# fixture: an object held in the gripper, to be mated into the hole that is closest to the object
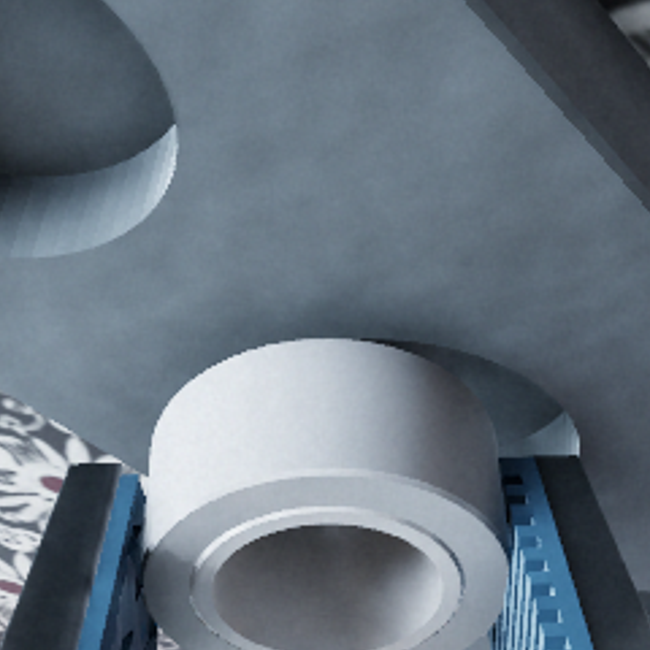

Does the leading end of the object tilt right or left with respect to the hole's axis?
Left
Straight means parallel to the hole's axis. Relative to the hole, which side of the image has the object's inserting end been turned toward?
Left
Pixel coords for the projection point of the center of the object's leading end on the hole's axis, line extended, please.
[392, 491]
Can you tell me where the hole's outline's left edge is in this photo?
[219, 422]
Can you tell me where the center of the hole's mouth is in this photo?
[397, 444]
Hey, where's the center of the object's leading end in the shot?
[324, 459]
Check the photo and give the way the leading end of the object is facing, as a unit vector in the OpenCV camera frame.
[-0.02, -0.74, 0.67]
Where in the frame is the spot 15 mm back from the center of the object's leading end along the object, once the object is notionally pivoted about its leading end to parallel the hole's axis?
[307, 577]
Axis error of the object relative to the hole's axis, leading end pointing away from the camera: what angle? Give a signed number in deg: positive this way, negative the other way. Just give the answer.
11
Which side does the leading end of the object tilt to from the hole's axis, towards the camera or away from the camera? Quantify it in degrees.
Away, 11°
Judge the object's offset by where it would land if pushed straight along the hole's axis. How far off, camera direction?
5.7 mm too close to the camera.
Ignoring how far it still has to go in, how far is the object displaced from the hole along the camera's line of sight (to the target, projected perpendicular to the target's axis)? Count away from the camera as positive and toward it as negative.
-5.7 mm
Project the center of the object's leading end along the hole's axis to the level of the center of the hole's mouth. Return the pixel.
[331, 411]
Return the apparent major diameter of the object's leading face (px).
345 px
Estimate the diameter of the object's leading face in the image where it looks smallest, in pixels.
224 px
